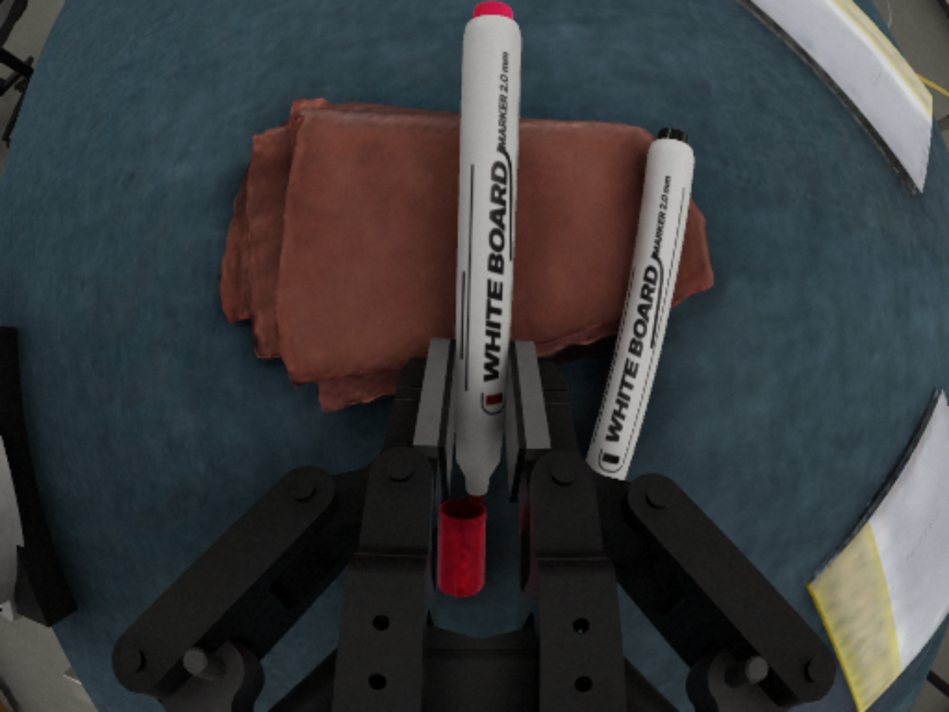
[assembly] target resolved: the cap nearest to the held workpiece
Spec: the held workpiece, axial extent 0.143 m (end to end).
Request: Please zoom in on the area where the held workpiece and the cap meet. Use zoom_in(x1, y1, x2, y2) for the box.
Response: zoom_in(410, 380, 600, 570)
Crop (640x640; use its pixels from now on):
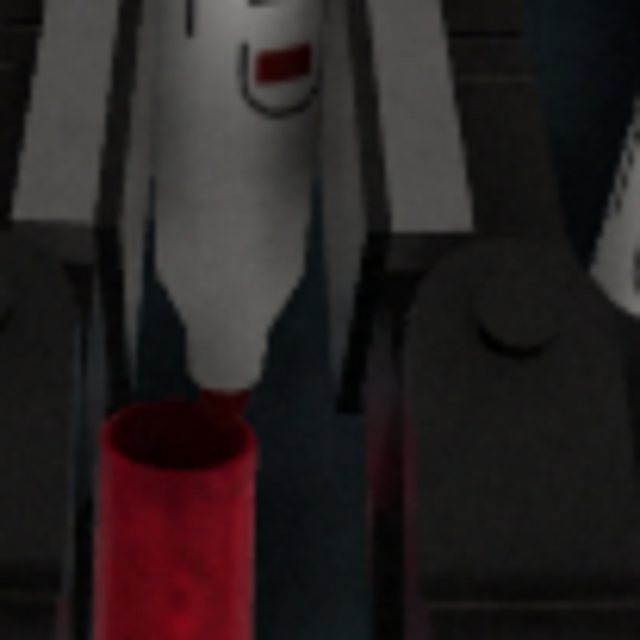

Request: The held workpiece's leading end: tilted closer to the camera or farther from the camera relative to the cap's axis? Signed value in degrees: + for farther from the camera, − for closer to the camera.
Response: 7

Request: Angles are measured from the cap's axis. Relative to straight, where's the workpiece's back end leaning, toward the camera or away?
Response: It's leaning toward the camera.

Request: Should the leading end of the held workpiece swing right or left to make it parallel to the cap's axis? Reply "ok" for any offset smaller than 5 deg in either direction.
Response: ok

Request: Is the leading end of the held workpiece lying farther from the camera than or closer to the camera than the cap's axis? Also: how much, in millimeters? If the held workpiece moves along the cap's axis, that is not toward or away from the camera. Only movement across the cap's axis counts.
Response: Closer, 3.2 mm

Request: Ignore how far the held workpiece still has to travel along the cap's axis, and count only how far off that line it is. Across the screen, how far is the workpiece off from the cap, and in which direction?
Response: 4.1 mm to the right

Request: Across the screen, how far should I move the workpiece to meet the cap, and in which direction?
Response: 4.1 mm to the left
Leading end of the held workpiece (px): [222, 425]
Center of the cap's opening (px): [177, 435]
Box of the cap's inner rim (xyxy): [108, 402, 246, 470]
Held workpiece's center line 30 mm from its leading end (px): [234, 127]
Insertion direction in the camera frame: [-0.04, 0.99, 0.15]
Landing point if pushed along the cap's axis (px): [221, 453]
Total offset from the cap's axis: 5.2 mm
